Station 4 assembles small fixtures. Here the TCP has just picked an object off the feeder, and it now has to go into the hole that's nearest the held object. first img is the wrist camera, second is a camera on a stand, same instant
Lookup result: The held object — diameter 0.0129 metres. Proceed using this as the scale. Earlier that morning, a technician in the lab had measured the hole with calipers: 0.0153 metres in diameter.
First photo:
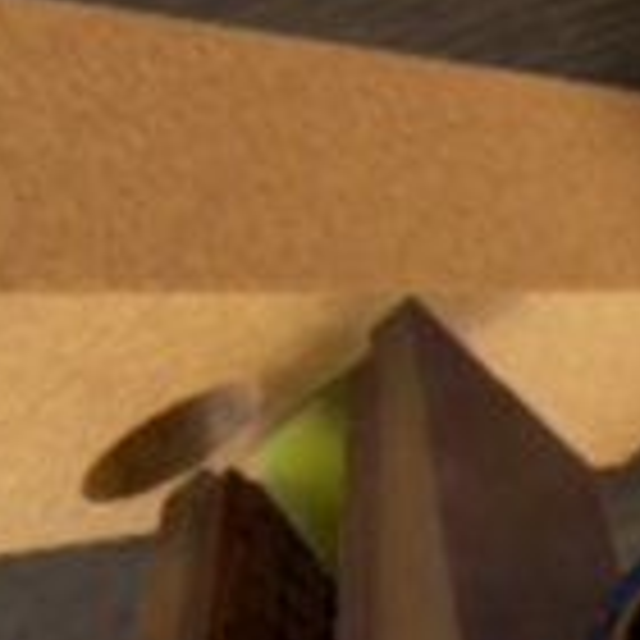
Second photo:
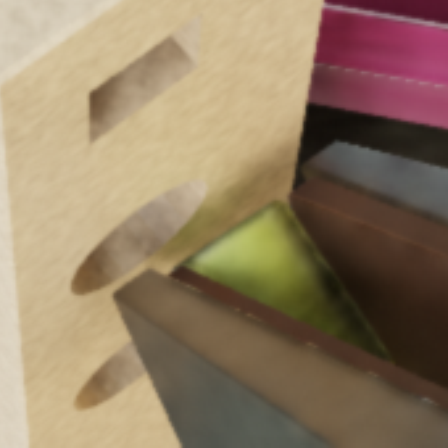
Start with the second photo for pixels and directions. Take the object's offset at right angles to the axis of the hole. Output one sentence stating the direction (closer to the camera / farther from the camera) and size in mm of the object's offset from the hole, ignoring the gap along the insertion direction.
The object is 8.9 mm farther from the camera.

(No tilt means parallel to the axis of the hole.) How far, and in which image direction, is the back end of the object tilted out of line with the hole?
5° to the left

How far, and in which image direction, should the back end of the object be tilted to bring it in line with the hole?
5° to the right

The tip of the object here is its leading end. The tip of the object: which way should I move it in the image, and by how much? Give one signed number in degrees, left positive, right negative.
5°

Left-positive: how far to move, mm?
6.1 mm

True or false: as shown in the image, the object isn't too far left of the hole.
True

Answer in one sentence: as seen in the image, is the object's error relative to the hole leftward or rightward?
Its error is rightward.

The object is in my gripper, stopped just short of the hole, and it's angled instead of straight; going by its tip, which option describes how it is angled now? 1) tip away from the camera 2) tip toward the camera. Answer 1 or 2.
2
